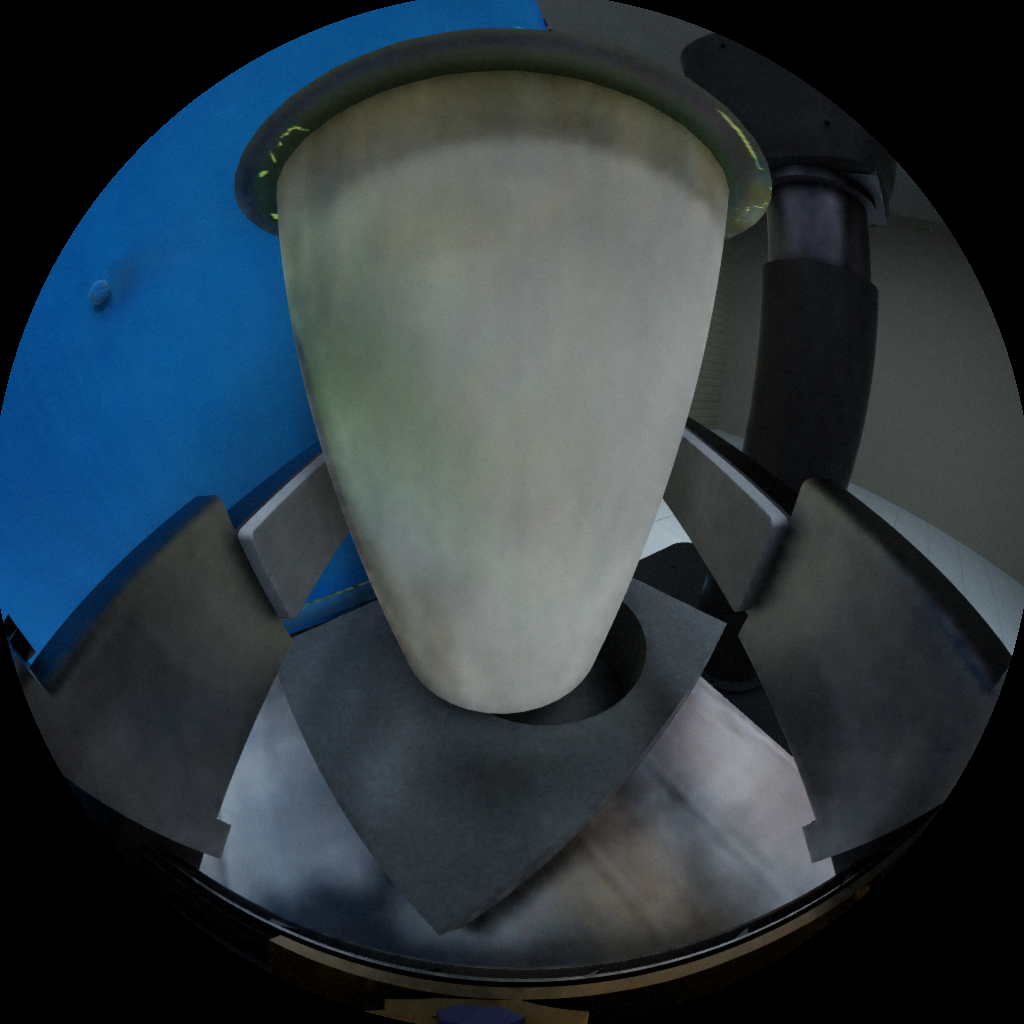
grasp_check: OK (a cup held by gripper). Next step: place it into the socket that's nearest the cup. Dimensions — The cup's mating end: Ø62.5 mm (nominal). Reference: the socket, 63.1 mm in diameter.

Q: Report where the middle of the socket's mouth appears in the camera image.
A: [542, 633]
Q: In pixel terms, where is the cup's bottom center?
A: [501, 635]
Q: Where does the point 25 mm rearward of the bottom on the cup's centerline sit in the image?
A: [500, 564]
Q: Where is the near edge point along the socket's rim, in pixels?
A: [543, 725]
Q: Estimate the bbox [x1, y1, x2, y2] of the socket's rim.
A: [435, 571, 646, 725]
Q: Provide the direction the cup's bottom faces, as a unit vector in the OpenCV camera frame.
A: [-0.01, 0.89, 0.46]
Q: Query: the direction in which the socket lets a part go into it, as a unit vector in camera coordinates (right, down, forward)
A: [-0.01, 0.89, 0.45]
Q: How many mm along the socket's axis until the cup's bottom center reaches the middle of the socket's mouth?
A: 3.0 mm
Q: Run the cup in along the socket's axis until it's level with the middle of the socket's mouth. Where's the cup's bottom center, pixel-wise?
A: [501, 642]
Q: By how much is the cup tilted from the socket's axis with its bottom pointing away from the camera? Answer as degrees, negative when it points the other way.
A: 1
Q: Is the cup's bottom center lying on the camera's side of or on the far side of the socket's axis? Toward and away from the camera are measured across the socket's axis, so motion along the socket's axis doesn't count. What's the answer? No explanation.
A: Camera's side
